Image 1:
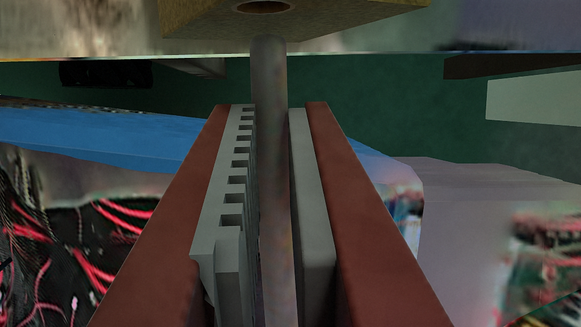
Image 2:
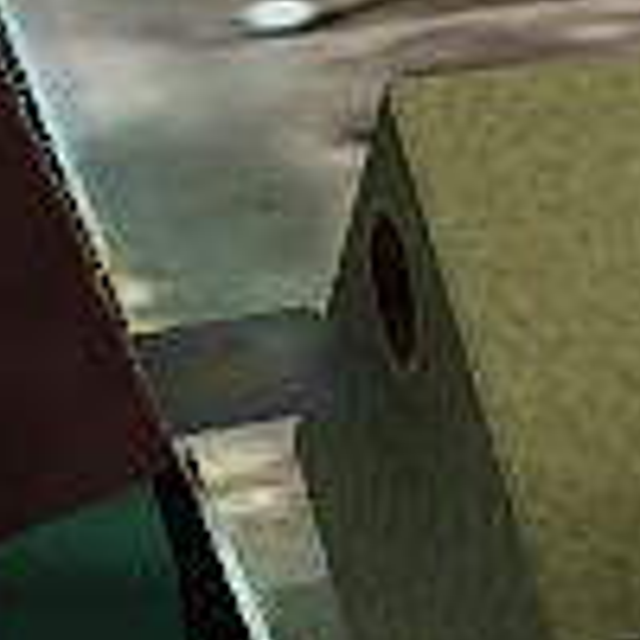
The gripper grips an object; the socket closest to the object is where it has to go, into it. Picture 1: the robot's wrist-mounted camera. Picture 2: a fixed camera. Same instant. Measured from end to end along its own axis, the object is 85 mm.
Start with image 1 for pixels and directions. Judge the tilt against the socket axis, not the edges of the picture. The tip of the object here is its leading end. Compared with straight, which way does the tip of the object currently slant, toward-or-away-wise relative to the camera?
Toward the camera

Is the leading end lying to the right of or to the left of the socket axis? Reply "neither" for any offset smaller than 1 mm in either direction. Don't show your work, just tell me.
neither

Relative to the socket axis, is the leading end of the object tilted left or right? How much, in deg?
0 degrees

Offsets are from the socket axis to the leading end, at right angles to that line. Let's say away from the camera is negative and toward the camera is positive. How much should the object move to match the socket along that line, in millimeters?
+3.6 mm

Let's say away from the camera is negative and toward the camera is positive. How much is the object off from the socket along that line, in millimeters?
-3.6 mm
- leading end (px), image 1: (267, 33)
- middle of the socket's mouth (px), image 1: (263, 7)
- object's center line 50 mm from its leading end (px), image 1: (281, 298)
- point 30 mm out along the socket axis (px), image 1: (275, 191)
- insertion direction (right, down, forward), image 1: [-0.06, -0.99, -0.14]
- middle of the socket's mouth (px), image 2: (392, 288)
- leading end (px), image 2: (337, 352)
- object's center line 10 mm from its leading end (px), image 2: (172, 387)
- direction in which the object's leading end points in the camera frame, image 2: [0.94, -0.24, 0.25]
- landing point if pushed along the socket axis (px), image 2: (393, 345)
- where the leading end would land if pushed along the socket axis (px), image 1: (265, 12)

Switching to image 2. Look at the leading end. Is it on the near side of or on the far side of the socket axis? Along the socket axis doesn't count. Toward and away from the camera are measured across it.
far side

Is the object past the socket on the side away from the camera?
Yes

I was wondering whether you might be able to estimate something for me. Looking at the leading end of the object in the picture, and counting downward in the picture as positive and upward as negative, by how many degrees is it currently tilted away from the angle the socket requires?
-4°

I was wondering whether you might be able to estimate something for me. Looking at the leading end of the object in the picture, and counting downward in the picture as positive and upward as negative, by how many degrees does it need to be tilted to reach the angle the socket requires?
+4°
